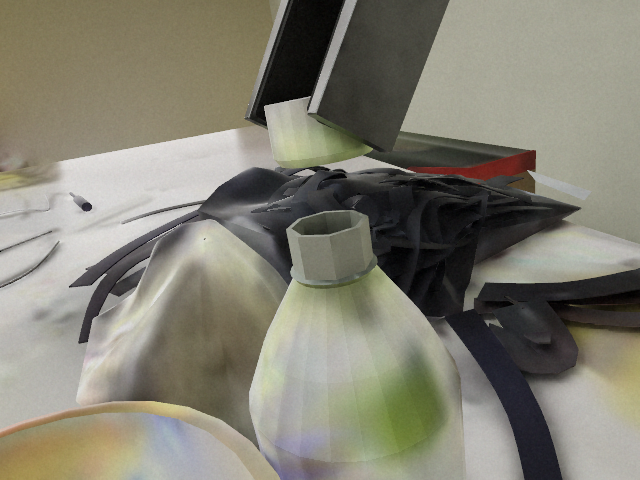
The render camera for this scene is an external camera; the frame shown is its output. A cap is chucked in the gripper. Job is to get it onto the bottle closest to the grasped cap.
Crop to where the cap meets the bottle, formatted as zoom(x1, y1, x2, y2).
zoom(240, 80, 410, 250)
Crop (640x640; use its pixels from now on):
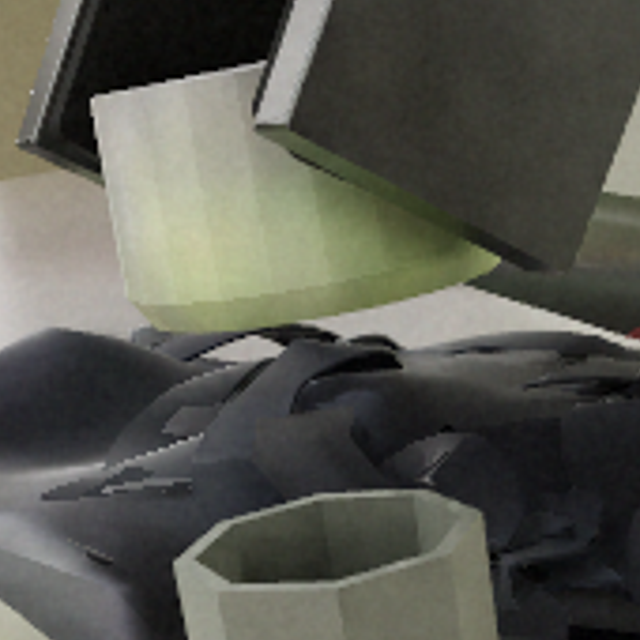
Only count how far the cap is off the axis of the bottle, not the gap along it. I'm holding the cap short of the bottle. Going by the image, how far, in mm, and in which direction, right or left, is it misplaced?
2.6 mm, right
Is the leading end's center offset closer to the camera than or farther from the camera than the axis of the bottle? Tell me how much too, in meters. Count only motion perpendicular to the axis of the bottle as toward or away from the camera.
farther, 0.0036 m
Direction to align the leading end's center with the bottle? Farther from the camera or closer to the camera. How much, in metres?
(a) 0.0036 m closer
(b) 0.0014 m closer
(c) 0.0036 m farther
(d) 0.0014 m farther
a
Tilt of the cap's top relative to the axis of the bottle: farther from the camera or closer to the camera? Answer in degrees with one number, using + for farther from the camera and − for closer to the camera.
2
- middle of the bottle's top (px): x=327, y=536
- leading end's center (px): x=325, y=289
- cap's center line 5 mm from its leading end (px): x=313, y=221
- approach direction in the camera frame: [0.15, 0.93, 0.35]
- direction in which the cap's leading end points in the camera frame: [0.18, 0.93, 0.32]
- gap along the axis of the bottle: 0.0178 m
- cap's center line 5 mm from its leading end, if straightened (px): x=315, y=221
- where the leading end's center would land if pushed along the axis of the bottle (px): x=359, y=516
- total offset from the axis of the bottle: 0.0045 m
